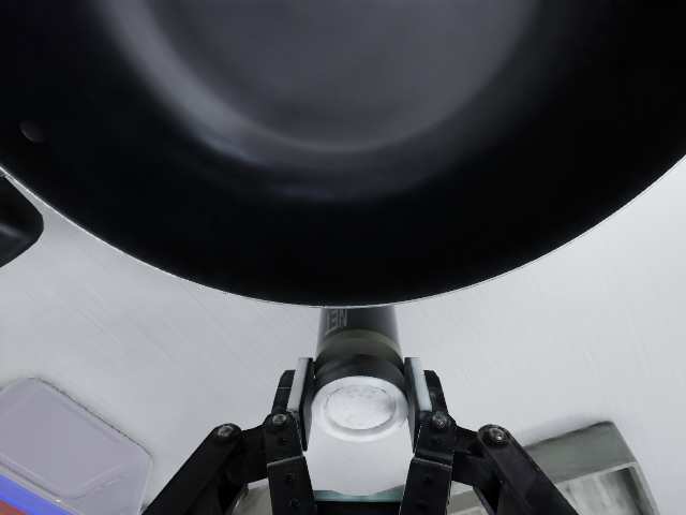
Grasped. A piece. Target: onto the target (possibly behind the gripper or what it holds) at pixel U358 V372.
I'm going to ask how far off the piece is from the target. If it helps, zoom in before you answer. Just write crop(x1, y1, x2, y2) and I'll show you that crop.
crop(270, 290, 420, 440)
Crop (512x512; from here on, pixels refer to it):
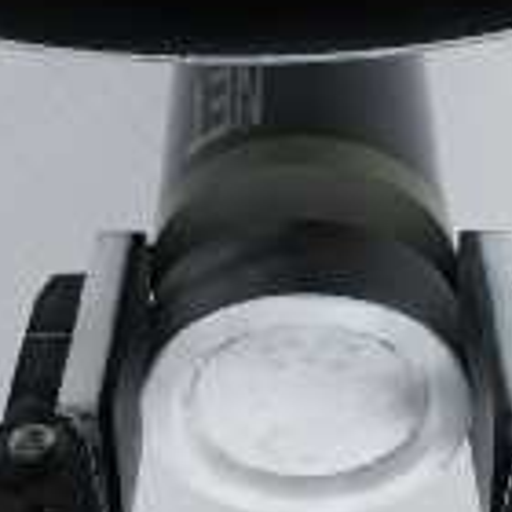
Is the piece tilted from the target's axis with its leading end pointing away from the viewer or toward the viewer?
Toward
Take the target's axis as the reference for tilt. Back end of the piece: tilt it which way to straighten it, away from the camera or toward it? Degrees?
Toward the camera, 2°
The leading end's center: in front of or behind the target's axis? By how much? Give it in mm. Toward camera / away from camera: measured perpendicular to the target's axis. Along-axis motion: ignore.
3.2 mm behind
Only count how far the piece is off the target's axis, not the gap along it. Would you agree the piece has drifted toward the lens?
No
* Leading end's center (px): [303, 333]
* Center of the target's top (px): [303, 281]
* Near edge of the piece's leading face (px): [302, 219]
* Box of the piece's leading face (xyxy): [145, 219, 460, 435]
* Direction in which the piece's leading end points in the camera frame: [0.01, -0.54, 0.84]
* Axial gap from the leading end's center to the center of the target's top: 5.9 mm
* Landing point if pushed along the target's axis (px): [303, 299]
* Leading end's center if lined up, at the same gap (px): [303, 315]
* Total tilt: 2°
